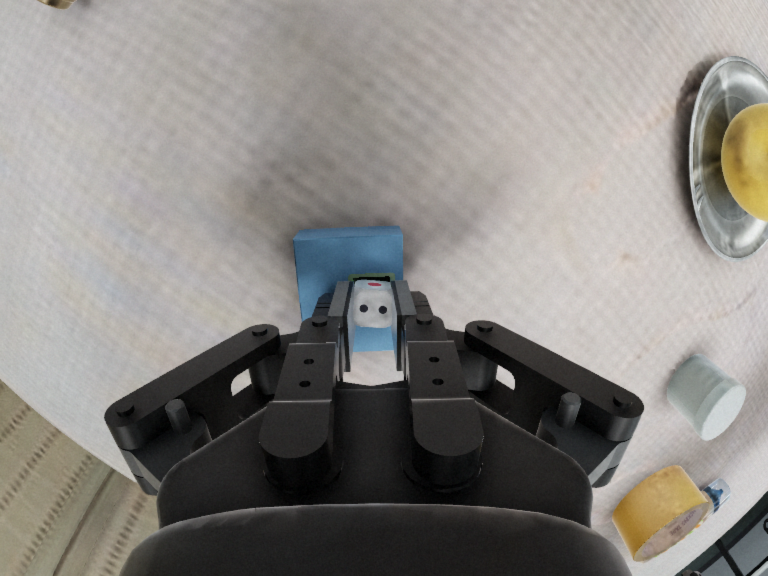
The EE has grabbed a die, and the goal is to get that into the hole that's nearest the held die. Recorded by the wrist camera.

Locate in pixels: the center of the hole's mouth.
(372, 295)
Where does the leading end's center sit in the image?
(372, 297)
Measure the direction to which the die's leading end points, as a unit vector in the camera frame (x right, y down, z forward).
[-0.04, -0.27, 0.96]
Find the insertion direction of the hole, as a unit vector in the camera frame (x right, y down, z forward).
[-0.05, -0.36, 0.93]
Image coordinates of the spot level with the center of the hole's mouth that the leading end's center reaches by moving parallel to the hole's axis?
(372, 295)
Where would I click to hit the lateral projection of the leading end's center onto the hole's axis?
(372, 297)
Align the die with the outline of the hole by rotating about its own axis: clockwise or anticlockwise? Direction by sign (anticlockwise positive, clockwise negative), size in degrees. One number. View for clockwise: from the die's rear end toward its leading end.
7
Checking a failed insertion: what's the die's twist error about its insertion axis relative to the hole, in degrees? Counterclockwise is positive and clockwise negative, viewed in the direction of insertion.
-7°
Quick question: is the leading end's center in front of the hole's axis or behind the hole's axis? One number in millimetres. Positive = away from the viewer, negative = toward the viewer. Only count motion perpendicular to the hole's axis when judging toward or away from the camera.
0
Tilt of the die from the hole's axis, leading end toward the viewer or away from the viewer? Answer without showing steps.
away
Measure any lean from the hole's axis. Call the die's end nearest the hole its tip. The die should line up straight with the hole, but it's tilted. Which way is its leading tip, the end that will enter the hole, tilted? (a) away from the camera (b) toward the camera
a
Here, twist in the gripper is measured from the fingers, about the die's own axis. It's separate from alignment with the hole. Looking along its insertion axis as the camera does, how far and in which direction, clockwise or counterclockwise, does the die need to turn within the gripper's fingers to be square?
It needs to turn 6° counterclockwise in the fingers.
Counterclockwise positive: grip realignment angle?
+6°
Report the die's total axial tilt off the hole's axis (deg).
6
